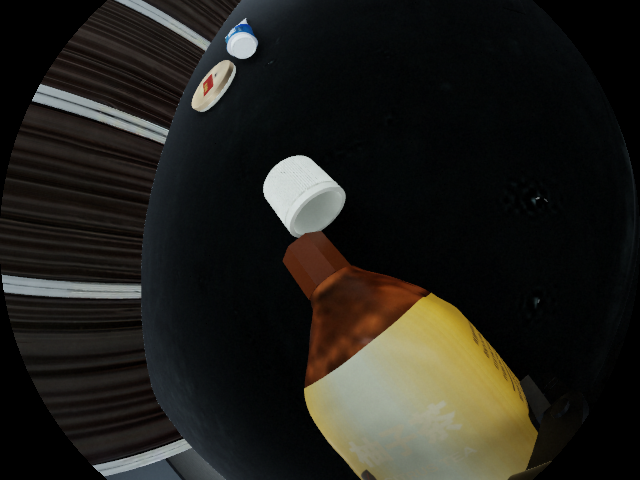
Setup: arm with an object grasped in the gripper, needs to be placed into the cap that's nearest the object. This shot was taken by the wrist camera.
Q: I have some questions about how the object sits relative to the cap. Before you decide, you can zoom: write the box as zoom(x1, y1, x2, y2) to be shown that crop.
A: zoom(210, 160, 450, 400)
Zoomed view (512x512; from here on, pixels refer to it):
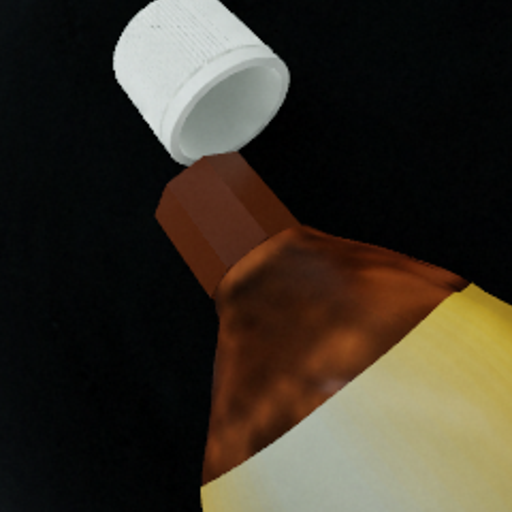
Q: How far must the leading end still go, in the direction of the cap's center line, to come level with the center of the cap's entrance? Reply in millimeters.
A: 4.2 mm
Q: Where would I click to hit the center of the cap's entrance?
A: (232, 115)
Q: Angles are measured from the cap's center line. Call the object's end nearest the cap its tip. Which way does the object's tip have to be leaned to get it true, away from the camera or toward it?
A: Toward
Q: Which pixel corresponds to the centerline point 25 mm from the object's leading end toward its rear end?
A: (271, 280)
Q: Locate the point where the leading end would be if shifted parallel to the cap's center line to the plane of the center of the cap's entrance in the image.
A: (192, 177)
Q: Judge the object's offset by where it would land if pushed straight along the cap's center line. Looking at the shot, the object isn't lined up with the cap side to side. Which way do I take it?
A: Right
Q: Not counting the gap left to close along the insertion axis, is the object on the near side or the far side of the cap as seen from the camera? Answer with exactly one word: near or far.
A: far
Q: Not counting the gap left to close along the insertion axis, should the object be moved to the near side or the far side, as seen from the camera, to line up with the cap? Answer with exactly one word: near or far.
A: near
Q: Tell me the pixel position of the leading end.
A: (202, 191)
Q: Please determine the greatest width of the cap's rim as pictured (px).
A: 124
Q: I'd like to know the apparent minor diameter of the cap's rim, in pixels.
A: 62
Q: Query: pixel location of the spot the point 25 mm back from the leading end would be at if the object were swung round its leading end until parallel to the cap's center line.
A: (272, 283)
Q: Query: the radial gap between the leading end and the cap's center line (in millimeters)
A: 18.1
